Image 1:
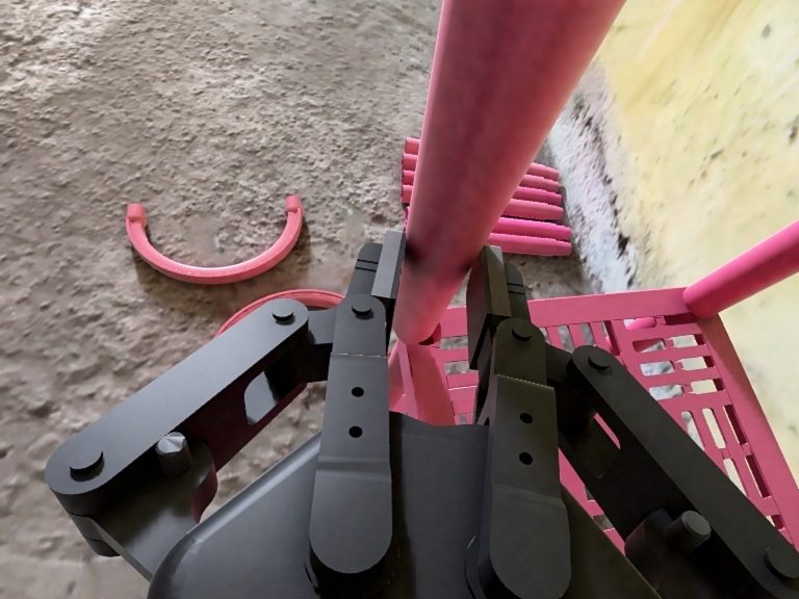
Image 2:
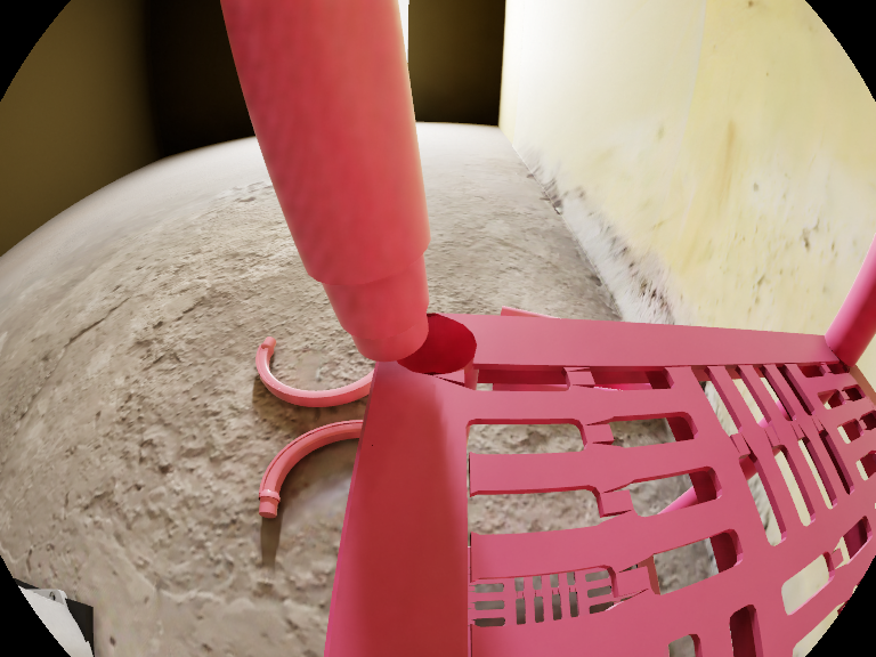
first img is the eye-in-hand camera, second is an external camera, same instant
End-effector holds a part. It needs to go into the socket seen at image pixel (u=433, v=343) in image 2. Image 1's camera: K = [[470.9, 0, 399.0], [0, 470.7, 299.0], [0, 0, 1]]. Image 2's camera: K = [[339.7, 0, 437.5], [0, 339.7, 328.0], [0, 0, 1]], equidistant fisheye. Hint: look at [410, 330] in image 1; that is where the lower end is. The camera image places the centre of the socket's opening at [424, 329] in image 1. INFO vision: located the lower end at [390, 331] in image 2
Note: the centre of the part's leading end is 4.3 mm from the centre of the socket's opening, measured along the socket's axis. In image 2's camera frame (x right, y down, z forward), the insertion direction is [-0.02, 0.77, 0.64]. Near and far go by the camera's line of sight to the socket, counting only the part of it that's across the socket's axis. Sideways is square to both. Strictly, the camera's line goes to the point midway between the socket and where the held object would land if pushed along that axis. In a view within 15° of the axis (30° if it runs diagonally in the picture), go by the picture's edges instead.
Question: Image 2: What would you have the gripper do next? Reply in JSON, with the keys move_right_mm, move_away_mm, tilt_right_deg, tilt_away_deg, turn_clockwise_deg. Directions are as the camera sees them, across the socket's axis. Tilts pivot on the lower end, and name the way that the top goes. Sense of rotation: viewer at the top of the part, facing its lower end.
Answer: {"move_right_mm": 10.1, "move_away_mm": 0.2, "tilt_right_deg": 8, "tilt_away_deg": 7, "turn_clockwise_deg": 0}
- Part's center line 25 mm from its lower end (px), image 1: [413, 320]
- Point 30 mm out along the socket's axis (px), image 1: [435, 310]
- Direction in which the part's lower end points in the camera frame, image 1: [-0.05, 0.28, 0.96]
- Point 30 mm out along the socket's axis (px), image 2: [435, 228]
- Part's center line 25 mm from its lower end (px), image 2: [365, 241]
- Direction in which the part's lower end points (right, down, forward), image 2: [0.10, 0.68, 0.73]
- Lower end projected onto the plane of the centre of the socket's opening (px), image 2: [392, 345]
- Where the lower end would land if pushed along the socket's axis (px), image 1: [409, 332]

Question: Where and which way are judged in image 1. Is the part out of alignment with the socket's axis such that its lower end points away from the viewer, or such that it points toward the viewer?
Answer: Away

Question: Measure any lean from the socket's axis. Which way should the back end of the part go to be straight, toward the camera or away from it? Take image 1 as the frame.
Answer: Away from the camera, by 10.1°.
